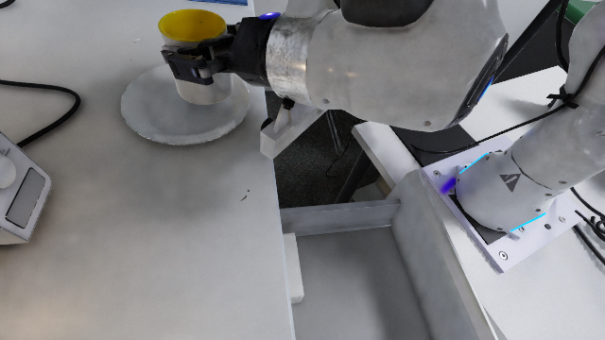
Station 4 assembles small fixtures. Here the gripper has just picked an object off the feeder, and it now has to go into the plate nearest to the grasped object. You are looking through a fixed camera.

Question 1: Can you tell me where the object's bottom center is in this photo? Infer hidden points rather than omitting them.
(206, 87)
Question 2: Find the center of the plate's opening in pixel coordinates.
(188, 97)
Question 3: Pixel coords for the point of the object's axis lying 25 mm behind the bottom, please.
(203, 73)
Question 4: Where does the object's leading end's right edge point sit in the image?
(232, 84)
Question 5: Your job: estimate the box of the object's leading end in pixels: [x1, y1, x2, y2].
[177, 71, 233, 105]
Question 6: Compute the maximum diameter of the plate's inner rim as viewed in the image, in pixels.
126
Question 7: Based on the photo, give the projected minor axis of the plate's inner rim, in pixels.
80
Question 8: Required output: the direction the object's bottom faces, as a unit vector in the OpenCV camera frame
[-0.11, 0.59, 0.80]
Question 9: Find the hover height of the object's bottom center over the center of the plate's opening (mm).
16.2
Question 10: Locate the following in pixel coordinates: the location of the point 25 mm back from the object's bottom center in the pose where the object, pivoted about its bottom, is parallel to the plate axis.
(203, 73)
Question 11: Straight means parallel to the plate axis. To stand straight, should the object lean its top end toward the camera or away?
toward
